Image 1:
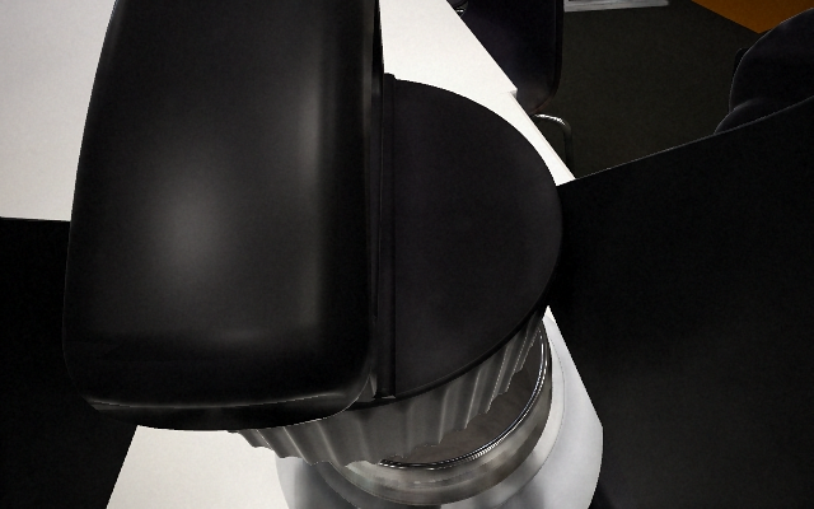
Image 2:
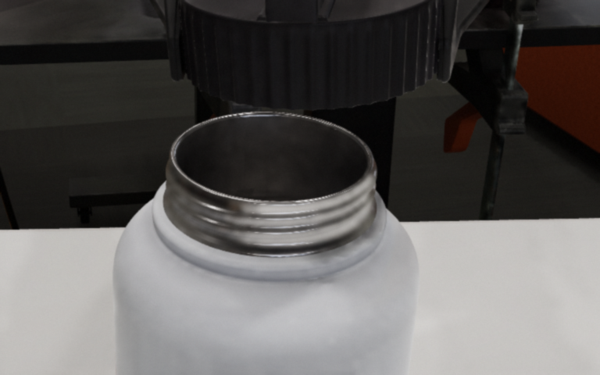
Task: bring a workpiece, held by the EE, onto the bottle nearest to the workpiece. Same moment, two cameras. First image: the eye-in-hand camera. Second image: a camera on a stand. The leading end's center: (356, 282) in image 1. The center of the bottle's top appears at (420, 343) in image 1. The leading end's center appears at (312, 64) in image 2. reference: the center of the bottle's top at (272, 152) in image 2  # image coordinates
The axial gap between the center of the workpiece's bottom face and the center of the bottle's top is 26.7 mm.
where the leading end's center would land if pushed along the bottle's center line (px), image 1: (378, 354)
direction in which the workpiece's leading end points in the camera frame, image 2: [0.03, 0.90, 0.43]
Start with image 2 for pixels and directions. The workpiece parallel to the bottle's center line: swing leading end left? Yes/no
yes
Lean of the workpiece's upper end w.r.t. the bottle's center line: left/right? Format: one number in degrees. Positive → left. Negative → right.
+5
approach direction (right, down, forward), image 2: [-0.05, 0.88, 0.47]
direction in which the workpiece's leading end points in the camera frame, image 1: [0.03, 0.62, 0.78]
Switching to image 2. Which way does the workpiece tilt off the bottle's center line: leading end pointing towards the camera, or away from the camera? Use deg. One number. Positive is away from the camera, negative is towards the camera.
-3
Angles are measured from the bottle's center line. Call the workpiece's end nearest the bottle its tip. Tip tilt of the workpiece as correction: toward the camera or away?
As correction, the tip should be tilted 3° away from the camera.
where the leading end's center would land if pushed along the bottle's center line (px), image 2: (306, 153)
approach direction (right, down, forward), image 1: [0.12, 0.65, 0.75]
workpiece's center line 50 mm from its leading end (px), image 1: (311, 32)
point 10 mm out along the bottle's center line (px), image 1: (415, 319)
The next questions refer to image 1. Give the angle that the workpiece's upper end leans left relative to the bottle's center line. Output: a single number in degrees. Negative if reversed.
-4
